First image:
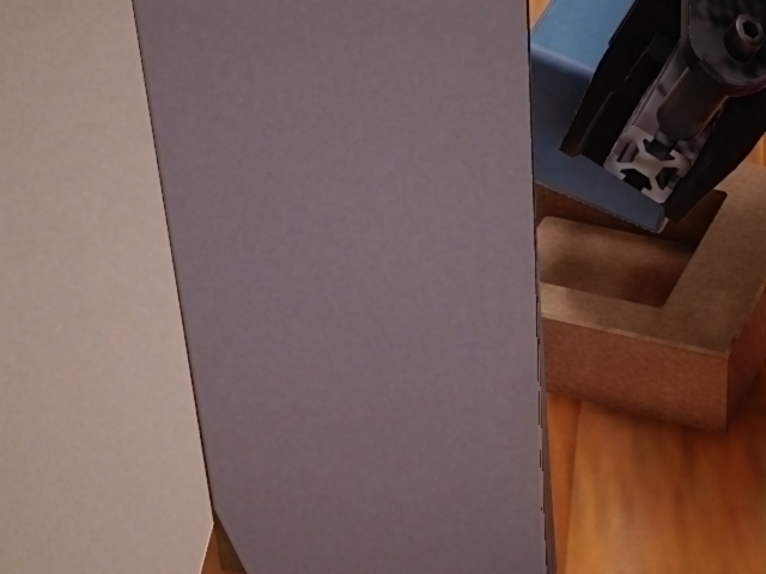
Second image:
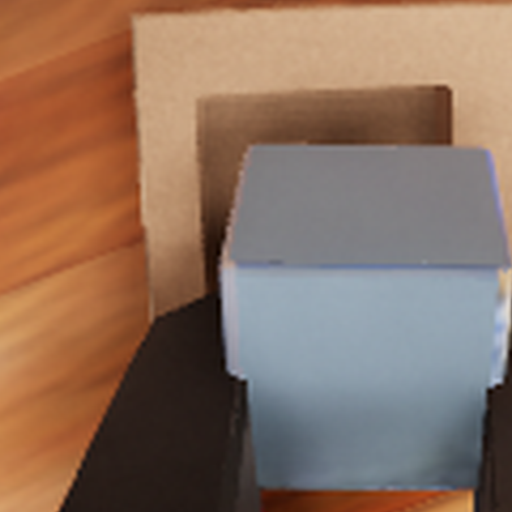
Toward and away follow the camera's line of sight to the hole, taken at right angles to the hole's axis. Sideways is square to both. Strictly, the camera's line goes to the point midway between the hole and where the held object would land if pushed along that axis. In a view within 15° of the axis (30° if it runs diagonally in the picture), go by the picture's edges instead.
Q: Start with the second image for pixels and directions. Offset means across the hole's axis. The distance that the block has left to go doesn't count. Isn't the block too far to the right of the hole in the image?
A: Yes
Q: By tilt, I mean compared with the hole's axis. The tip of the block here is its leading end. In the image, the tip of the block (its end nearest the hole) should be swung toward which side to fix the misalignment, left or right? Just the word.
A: left
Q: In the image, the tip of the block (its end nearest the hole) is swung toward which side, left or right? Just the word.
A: right
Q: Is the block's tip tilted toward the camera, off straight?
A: Yes.
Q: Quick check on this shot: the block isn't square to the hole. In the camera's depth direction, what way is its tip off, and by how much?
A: Toward the camera, 9°
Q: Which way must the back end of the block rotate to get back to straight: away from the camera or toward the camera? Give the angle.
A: Toward the camera, 9°
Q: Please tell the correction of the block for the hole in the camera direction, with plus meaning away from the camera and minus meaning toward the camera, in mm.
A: -2 mm
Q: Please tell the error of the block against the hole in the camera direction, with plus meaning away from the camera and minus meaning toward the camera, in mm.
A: +2 mm
